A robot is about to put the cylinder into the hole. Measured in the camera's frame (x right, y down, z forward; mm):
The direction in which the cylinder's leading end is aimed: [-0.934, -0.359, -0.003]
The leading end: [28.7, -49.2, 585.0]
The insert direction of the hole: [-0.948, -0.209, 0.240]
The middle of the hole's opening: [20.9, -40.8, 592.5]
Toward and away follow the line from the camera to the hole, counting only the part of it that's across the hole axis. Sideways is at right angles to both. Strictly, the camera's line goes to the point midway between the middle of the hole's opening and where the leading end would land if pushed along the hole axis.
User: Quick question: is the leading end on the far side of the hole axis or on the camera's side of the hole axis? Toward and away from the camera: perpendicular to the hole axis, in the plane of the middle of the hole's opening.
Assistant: Camera's side
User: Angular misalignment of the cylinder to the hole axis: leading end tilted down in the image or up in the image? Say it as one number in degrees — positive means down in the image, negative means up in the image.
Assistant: -10
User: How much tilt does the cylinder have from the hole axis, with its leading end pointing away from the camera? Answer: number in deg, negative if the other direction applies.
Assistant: -13
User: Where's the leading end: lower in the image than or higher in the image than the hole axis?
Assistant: Higher
